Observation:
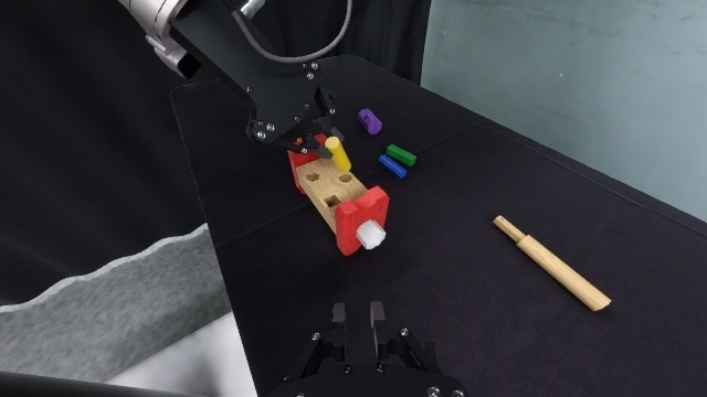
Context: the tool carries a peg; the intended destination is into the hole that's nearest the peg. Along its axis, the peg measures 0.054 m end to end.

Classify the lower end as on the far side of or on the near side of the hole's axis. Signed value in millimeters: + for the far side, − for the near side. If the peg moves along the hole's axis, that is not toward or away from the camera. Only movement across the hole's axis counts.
3.1

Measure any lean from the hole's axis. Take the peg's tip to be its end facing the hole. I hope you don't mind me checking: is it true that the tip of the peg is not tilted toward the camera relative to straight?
Yes

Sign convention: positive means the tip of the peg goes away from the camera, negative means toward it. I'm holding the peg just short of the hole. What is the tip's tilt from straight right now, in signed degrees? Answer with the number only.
21

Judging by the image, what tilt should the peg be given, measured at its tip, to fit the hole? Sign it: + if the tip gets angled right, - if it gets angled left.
-14°

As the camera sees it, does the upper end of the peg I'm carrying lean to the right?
No

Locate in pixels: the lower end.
[345, 166]

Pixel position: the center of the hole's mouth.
[345, 178]

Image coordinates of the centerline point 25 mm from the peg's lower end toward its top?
[339, 156]

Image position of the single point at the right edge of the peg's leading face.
[351, 166]

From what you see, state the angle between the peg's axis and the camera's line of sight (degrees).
32

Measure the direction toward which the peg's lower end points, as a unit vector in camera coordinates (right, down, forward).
[0.22, 0.34, 0.91]

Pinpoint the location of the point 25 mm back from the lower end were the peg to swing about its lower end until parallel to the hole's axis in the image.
[344, 150]

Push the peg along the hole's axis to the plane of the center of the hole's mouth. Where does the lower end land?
[345, 176]
